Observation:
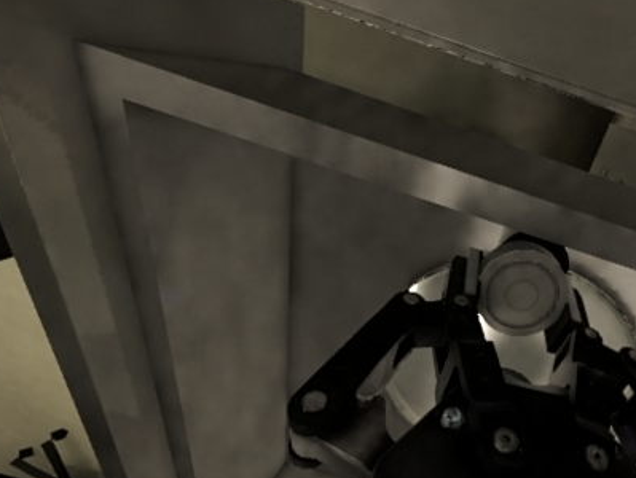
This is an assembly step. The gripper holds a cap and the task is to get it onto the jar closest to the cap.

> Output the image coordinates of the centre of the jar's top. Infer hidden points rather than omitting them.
[531, 265]
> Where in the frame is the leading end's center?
[517, 284]
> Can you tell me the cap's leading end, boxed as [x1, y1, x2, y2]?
[474, 241, 561, 322]
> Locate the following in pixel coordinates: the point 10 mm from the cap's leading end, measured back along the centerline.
[520, 293]
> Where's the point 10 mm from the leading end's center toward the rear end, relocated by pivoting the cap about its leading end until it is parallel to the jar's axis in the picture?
[517, 294]
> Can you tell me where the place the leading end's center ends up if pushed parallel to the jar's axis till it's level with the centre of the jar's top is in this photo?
[520, 256]
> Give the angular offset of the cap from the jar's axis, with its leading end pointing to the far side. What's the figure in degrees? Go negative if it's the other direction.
3.6
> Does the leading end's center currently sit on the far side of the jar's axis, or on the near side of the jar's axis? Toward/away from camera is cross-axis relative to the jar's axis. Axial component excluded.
Near side
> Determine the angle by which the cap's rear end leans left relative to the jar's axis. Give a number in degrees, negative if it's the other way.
-9.6
